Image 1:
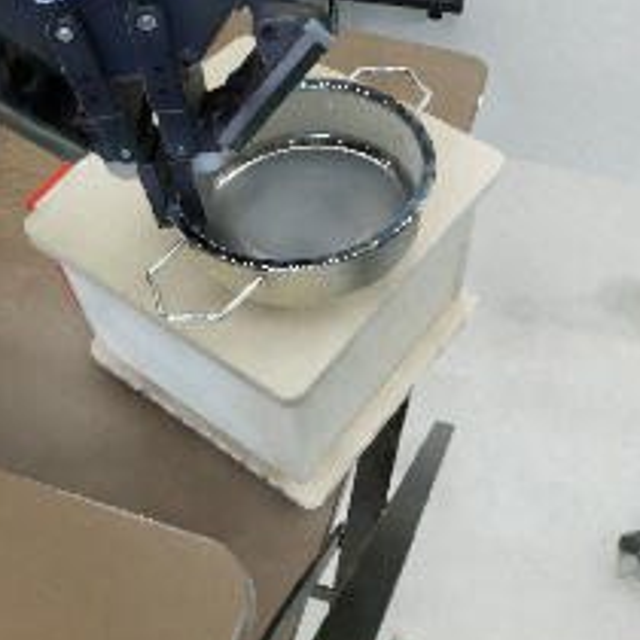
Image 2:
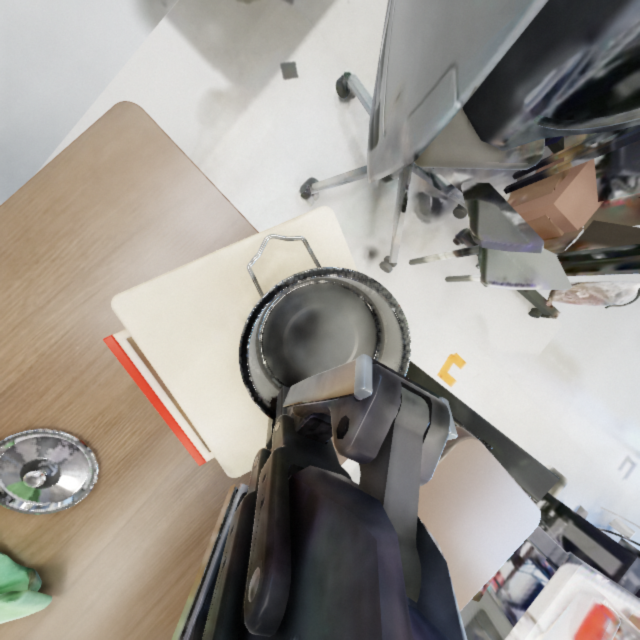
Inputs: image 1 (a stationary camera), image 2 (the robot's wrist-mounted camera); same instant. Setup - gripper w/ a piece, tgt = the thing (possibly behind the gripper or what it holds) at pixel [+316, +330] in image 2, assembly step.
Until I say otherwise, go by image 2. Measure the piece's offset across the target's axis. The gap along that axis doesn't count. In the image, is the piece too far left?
No
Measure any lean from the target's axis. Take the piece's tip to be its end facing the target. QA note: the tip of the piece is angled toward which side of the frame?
Right
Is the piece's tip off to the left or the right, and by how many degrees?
The right, 3°
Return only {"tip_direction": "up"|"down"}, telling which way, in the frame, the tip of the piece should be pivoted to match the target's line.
{"tip_direction": "down"}
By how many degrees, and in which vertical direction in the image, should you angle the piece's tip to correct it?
2° down
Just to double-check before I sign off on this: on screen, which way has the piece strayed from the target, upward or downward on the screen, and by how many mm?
Downward, 7.1 mm
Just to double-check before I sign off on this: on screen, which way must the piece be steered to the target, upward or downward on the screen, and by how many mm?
Upward, 7.1 mm
